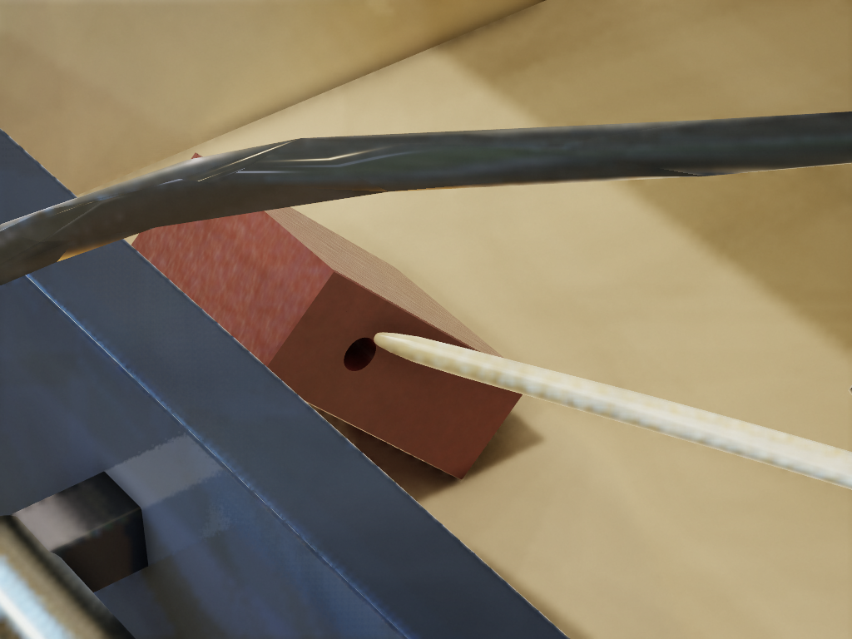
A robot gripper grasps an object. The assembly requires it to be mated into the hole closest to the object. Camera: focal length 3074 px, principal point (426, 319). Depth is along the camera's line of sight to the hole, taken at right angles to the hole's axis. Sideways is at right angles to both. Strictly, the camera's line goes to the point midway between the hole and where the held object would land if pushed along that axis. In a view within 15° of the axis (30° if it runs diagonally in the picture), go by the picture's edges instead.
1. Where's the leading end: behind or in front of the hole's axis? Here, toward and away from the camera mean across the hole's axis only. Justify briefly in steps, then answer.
Leading end at (377, 338), hole at (360, 354)
Gap along the axis ≈ 7.1 mm
Pushed straight in, it lands at (358, 321)
Its miss has a component of 23.0 px toward the viewer
Scale that way ≈ 3.27 px/mm
Offset = 23.0 / 3.27 = 7.0 mm
Answer: in front
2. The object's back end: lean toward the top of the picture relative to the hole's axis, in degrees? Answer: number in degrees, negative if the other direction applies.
13
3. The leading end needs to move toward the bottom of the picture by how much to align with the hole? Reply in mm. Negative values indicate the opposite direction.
4.8
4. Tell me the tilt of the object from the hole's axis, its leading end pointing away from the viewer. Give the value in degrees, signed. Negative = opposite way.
19
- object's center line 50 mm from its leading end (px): (511, 376)
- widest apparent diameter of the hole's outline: 39 px
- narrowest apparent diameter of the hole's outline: 26 px
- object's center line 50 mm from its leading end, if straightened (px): (524, 465)
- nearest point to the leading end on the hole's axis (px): (379, 371)
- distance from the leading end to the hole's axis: 8.5 mm
